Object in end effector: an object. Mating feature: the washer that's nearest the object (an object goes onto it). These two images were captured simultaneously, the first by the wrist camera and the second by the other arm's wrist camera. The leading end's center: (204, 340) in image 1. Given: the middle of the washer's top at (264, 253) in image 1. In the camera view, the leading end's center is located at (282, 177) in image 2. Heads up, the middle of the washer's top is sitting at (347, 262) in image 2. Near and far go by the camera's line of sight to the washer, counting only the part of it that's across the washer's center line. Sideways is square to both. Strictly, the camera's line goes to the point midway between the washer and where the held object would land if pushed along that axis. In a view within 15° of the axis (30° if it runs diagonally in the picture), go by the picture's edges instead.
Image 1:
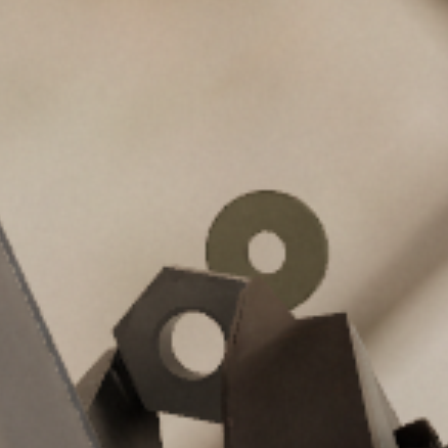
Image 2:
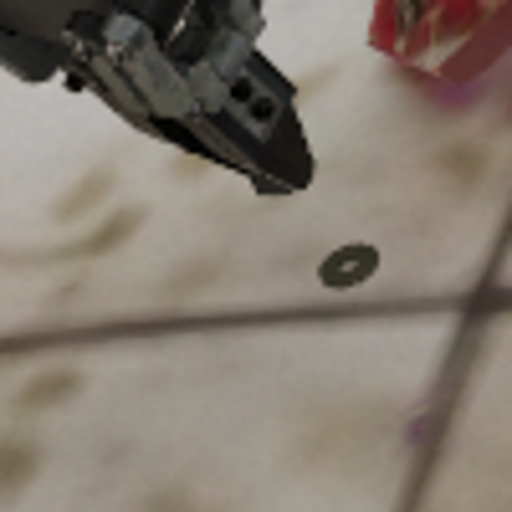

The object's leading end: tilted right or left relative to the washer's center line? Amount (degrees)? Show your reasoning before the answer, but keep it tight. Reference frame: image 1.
Leading end at (204, 340)
10 mm back along its center line: (186, 347)
If it were straight, that would be at (176, 351)
The difference has a component of 10.4 px right
At about 9.4 px/mm, that's 10.4 / 9.4 = 1.1 mm
Its back end leans asin(1.1 / 10) = 6° that way, so its leading end points left
Final answer: left, 6°
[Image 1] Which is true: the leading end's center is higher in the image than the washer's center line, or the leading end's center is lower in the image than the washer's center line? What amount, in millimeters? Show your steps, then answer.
Leading end at (204, 340), washer at (264, 253)
Gap along the axis ≈ 34.0 mm
Pushed straight on, it lands at (280, 311)
Its miss has a component of 57.8 px down in the image
Scale that way ≈ 7.86 px/mm
Offset = 57.8 / 7.86 = 7.4 mm
Final answer: lower, 7.4 mm
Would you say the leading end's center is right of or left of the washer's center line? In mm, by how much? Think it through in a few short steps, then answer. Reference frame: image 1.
Leading end at (204, 340), washer at (264, 253)
Gap along the axis ≈ 34.0 mm
Pushed straight on, it lands at (280, 311)
Its miss has a component of 16.6 px right
Scale that way ≈ 7.65 px/mm
Offset = 16.6 / 7.65 = 2.2 mm
Final answer: right, 2.2 mm
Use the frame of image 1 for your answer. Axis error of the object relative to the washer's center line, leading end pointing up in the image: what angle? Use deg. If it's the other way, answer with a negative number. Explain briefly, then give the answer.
Leading end at (204, 340)
10 mm back along its center line: (186, 347)
If it were straight, that would be at (176, 351)
The difference has a component of 3.9 px up in the image
At about 9.78 px/mm, that's 3.9 / 9.78 = 0.4 mm
Its back end leans asin(0.4 / 10) = 2° that way, so its leading end points down in the image
Final answer: -2
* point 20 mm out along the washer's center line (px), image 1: (221, 263)
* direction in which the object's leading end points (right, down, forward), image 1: [0.17, -0.02, 0.98]
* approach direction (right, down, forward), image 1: [0.28, -0.06, 0.96]
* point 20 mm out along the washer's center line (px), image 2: (322, 202)
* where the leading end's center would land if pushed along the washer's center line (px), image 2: (326, 281)
